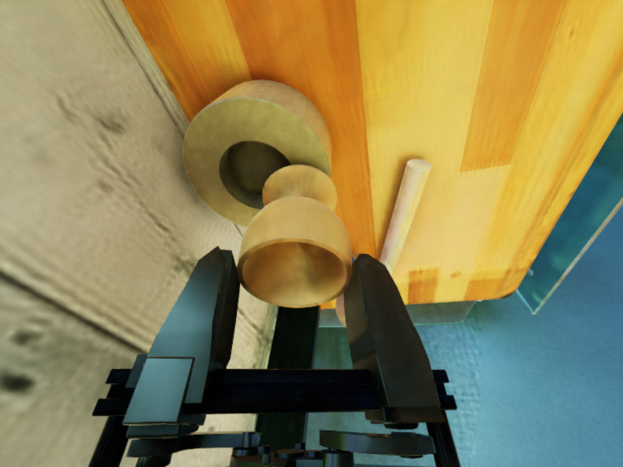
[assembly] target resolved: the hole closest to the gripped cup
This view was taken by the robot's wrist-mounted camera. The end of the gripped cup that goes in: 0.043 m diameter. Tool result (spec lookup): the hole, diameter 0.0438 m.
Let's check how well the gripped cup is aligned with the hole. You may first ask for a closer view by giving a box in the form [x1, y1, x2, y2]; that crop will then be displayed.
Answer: [150, 90, 390, 330]
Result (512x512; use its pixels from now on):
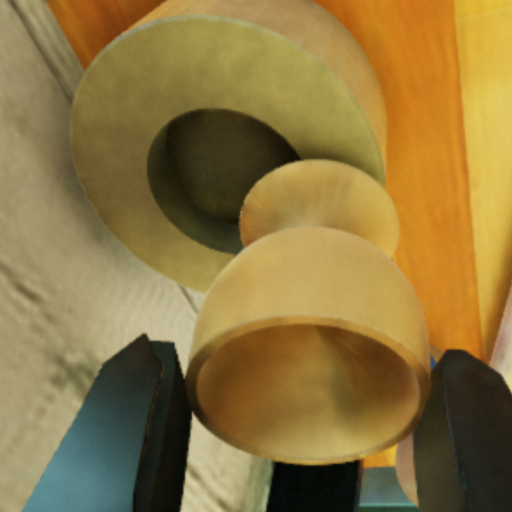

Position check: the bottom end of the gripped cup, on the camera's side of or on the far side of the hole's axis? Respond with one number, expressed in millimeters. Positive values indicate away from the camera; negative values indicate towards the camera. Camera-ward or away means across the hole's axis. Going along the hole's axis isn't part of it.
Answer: 1

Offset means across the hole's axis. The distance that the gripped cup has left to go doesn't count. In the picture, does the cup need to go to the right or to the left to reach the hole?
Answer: It needs to go to the left.

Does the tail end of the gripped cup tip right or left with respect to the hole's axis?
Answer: Right

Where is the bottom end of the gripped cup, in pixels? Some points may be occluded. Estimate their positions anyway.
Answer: (320, 229)

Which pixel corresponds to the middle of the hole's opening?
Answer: (229, 189)

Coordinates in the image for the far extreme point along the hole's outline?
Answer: (215, 250)

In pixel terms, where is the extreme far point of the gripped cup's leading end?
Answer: (298, 284)

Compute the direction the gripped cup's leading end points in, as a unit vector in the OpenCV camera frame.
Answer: [0.00, -0.68, 0.73]

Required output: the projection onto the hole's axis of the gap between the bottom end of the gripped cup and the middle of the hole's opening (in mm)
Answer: 3

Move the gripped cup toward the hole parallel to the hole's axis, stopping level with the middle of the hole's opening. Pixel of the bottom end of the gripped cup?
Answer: (321, 223)

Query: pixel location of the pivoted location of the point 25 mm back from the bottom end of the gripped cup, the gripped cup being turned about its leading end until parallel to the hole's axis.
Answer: (309, 289)

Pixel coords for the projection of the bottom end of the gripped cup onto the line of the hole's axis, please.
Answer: (227, 195)
